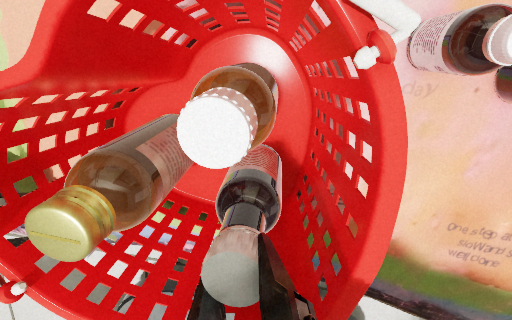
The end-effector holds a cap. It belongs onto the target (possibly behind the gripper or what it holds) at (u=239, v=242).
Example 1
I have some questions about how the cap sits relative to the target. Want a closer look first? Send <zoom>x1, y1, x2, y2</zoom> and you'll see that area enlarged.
<zoom>190, 200, 290, 300</zoom>
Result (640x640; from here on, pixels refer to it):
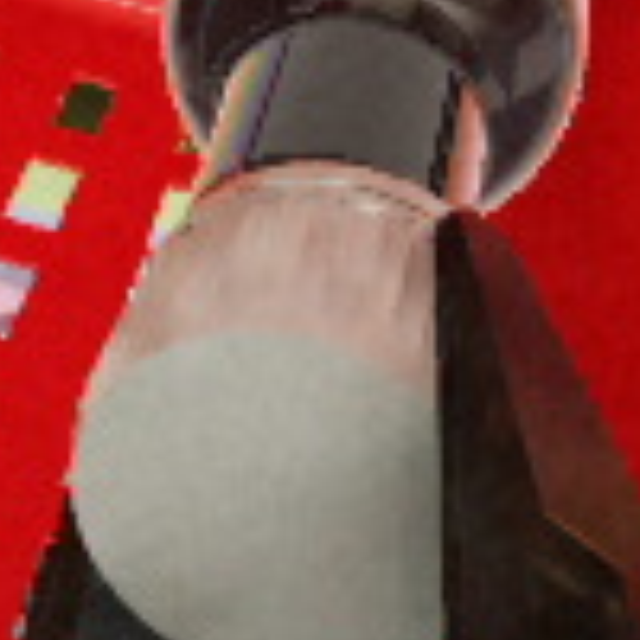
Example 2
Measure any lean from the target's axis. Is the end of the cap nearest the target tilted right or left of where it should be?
right
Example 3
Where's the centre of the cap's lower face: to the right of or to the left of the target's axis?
Right
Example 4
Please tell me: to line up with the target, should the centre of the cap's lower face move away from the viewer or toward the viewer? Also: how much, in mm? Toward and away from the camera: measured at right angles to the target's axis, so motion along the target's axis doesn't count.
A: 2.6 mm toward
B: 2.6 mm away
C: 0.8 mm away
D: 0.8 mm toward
A
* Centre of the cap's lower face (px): (338, 327)
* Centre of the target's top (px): (319, 274)
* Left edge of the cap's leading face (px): (154, 277)
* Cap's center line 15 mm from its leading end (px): (296, 456)
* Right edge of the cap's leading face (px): (525, 378)
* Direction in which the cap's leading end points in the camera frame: [0.16, -0.30, 0.94]
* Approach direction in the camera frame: [0.10, -0.38, 0.92]
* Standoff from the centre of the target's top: 2.6 mm
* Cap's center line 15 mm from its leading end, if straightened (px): (308, 470)
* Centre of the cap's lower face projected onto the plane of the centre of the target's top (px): (342, 305)
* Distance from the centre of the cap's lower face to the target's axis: 3.6 mm
